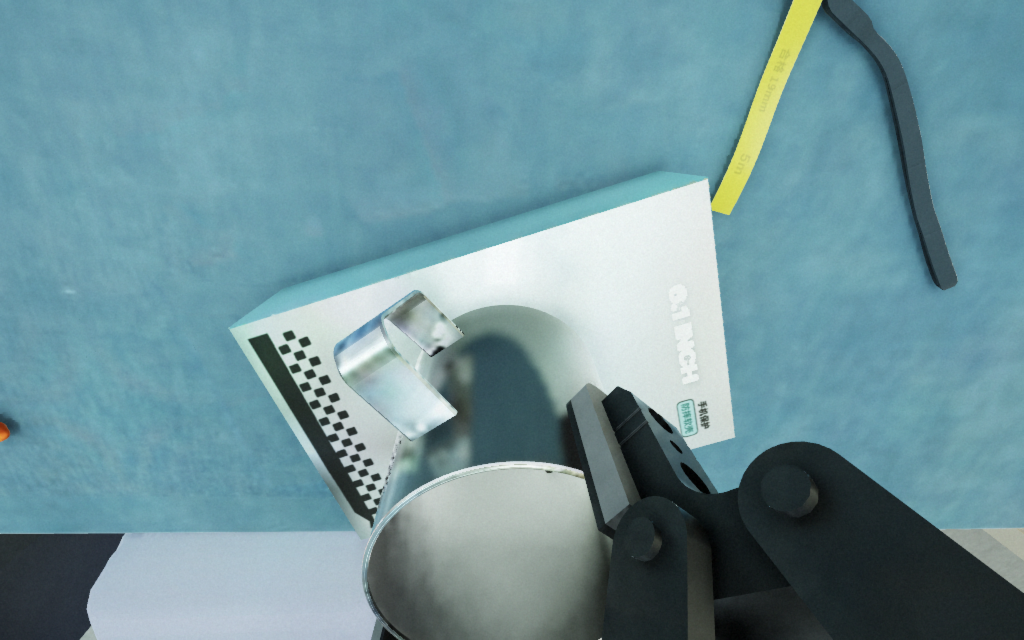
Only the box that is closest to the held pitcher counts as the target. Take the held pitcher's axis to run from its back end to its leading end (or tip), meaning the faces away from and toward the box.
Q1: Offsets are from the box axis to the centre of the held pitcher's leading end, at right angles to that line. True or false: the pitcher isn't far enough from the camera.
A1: True
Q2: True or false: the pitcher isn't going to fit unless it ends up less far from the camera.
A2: False
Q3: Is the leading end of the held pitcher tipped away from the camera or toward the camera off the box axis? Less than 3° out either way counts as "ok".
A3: ok
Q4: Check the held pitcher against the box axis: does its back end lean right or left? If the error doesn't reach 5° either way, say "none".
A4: none
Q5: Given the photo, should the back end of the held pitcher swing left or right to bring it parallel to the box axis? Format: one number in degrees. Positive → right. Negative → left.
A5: 1
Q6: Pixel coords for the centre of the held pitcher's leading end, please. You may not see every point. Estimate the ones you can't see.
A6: [505, 387]
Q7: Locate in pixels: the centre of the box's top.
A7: [506, 388]
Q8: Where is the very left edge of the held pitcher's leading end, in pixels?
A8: [415, 394]
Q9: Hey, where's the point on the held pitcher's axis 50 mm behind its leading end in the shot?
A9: [510, 482]
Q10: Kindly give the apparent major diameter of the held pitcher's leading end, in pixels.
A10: 180 px
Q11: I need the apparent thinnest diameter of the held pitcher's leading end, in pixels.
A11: 154 px
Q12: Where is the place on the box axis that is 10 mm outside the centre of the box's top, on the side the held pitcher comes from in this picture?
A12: [507, 402]
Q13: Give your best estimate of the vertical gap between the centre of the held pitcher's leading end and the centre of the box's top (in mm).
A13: 9.9 mm
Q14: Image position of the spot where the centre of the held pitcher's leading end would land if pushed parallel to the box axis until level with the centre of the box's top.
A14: [504, 374]
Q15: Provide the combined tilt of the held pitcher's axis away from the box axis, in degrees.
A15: 1°
